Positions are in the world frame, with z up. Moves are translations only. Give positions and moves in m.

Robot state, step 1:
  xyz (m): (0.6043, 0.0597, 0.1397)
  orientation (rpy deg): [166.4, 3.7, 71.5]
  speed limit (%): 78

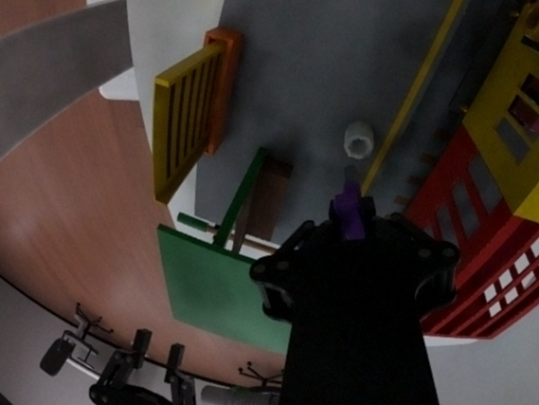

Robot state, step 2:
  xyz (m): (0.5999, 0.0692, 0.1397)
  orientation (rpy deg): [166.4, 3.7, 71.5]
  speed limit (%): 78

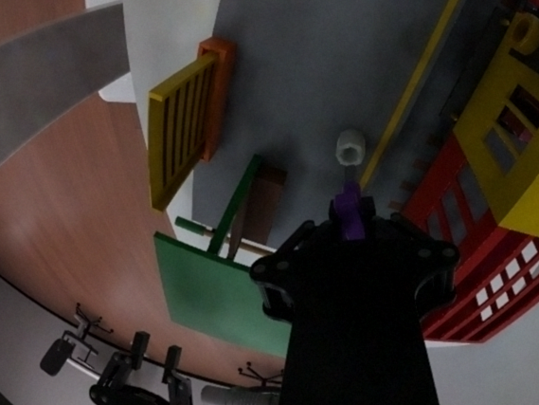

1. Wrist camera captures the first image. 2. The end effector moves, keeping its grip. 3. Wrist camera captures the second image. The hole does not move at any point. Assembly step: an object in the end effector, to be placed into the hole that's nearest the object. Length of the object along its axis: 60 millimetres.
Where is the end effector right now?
(0.5999, 0.0692, 0.1397)
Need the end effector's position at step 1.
(0.6043, 0.0597, 0.1397)
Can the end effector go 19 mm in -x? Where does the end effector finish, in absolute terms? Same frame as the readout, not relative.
(0.5809, 0.0692, 0.1397)
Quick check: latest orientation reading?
[166.4, 3.7, 71.5]
